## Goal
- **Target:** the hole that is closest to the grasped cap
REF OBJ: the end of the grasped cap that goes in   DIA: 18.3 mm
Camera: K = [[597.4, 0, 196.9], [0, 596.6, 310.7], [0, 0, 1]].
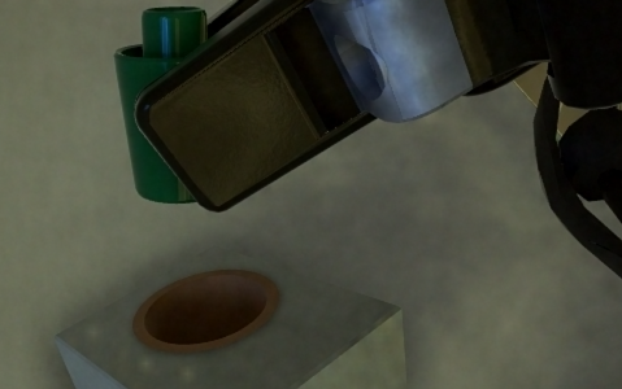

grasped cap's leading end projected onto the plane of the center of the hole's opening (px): (208, 294)
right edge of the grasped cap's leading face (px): (225, 185)
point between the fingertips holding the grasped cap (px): (172, 138)
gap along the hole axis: 21.7 mm
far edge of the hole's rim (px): (197, 279)

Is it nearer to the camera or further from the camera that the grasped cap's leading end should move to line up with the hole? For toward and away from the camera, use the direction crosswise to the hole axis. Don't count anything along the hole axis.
nearer

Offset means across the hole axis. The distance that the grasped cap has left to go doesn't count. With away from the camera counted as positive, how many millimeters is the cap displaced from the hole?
4.4 mm
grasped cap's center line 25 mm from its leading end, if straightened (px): (140, 33)
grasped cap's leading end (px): (180, 188)
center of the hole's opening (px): (204, 307)

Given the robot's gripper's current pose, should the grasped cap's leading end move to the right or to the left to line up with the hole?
left

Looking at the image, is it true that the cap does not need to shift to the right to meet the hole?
Yes
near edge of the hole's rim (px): (213, 340)
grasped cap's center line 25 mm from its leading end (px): (174, 28)
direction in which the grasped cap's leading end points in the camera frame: [0.02, 0.86, 0.51]

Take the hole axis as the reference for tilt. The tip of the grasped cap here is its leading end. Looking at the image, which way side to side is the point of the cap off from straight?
Left

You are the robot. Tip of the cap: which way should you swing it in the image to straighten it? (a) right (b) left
a
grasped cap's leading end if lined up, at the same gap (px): (175, 198)
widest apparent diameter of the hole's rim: 126 px
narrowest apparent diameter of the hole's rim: 63 px
